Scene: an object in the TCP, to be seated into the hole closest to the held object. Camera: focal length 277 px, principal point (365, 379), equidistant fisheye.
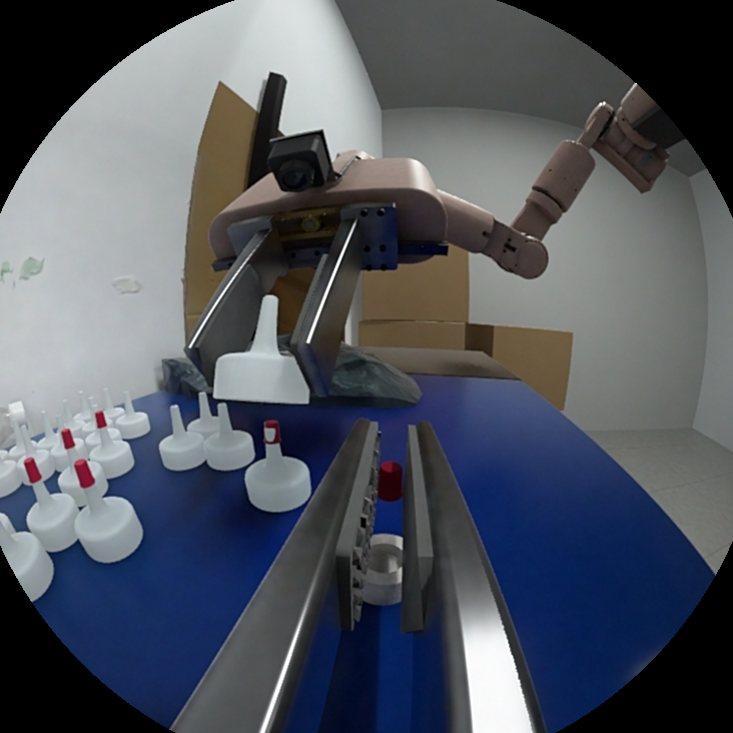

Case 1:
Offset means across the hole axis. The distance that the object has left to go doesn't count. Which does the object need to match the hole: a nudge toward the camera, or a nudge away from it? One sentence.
It needs a nudge toward the camera.
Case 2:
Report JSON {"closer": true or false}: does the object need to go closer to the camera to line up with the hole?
{"closer": true}
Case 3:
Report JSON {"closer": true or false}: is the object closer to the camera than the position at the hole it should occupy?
{"closer": false}
